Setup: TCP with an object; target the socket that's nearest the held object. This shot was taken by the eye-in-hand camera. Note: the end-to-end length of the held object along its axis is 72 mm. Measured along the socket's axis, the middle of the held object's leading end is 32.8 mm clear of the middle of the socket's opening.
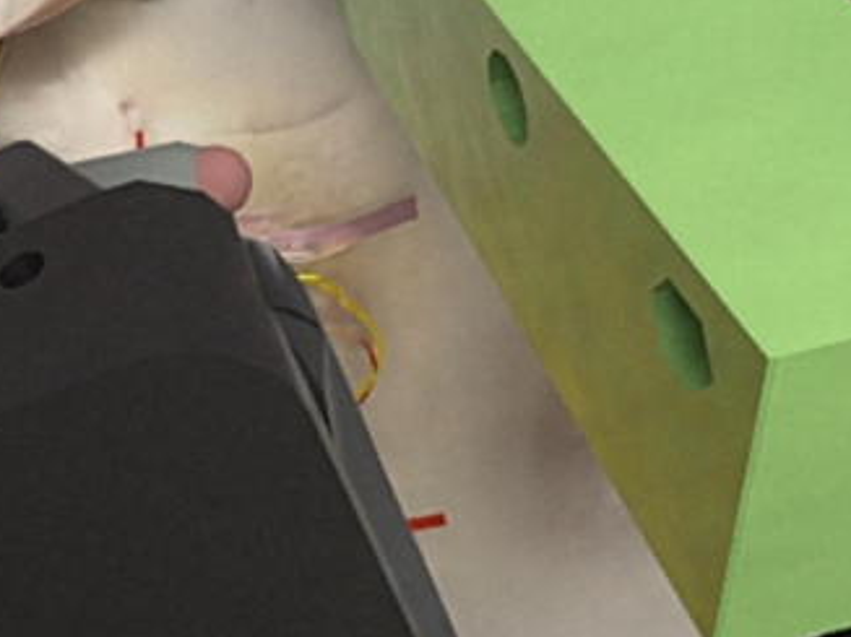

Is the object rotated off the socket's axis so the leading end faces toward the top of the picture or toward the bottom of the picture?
Down

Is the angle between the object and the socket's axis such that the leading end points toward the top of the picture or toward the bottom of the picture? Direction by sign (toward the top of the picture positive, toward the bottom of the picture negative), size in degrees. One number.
-5

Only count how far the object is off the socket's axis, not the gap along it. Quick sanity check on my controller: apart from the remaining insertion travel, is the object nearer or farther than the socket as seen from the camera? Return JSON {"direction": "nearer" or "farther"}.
{"direction": "nearer"}

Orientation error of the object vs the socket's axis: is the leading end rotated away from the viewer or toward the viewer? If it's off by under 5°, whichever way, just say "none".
Toward

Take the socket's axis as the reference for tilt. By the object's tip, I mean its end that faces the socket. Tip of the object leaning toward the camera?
Yes

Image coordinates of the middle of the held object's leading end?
(249, 175)

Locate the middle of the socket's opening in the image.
(507, 98)

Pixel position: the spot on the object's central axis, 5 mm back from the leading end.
(211, 182)

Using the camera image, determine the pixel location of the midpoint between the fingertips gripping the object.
(9, 198)

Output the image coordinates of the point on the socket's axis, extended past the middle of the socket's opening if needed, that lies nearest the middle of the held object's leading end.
(246, 173)

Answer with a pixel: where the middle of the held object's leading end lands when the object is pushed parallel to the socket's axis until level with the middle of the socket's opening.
(517, 97)
